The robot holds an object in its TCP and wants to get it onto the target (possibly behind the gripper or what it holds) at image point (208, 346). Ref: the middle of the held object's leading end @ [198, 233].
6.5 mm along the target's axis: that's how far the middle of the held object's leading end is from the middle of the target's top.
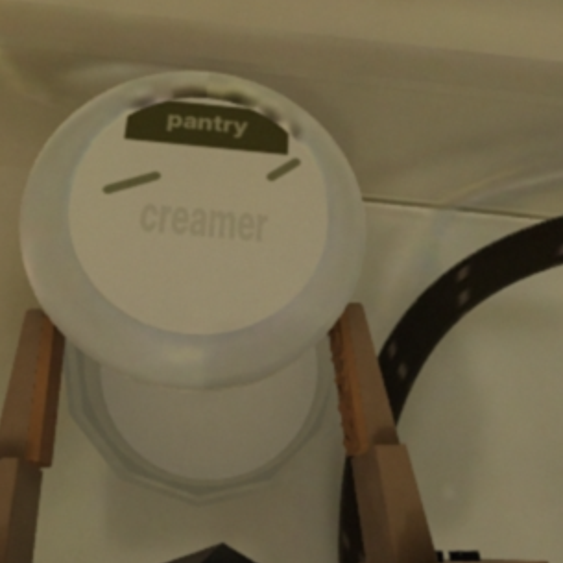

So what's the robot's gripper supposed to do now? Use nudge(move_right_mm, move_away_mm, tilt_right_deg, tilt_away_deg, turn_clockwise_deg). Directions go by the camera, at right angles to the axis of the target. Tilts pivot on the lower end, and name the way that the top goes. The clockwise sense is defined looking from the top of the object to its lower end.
nudge(5.7, -30.6, 0, 1, 0)

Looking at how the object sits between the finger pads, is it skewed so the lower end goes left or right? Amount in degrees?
0°
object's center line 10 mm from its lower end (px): [198, 220]
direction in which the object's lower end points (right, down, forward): [-0.06, 0.30, 0.95]
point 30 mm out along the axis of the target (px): [213, 324]
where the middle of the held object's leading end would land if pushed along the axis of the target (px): [197, 241]
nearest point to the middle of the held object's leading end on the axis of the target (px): [209, 342]
